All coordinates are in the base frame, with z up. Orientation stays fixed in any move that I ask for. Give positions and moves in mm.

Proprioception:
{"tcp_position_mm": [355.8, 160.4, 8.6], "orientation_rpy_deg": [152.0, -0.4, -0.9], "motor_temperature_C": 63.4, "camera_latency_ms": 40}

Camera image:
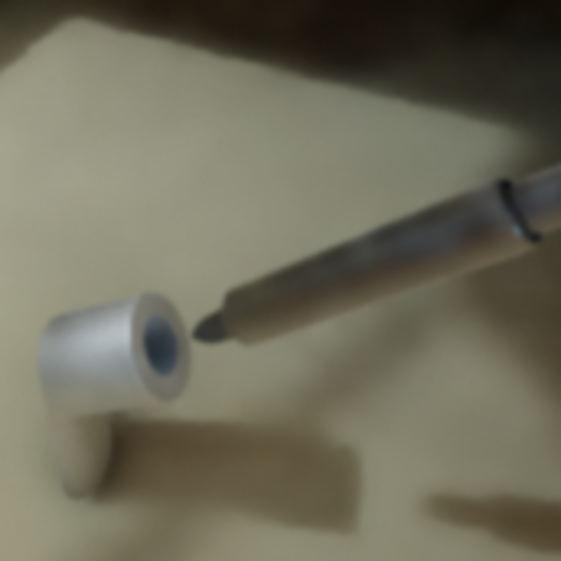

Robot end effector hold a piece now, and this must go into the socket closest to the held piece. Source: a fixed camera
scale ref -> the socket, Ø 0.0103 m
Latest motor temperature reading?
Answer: 63.4 C
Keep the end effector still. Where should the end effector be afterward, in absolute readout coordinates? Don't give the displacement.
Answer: [355.8, 160.4, 8.6]
